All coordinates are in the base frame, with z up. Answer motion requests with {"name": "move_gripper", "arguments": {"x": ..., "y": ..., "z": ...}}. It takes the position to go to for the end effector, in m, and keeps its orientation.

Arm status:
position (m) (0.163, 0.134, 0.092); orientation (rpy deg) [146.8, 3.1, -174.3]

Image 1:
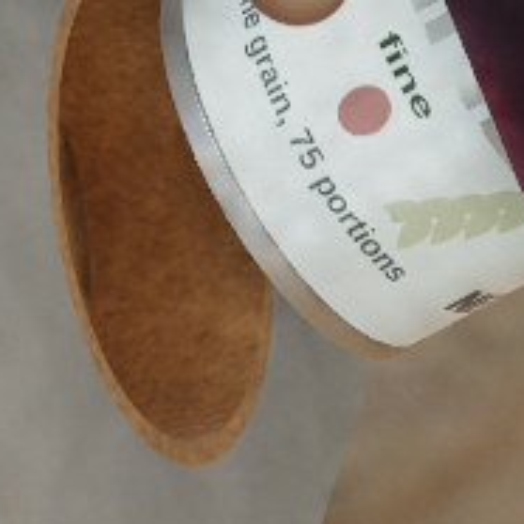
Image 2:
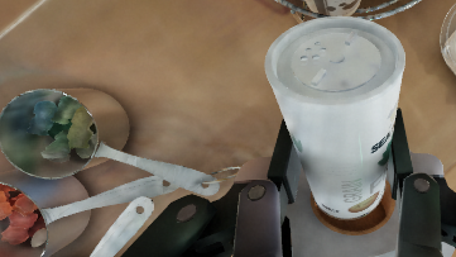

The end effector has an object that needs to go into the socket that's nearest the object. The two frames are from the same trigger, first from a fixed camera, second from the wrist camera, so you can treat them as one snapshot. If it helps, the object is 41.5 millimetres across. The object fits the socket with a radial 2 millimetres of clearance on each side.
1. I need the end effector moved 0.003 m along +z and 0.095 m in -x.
{"name": "move_gripper", "arguments": {"x": 0.068, "y": 0.134, "z": 0.095}}
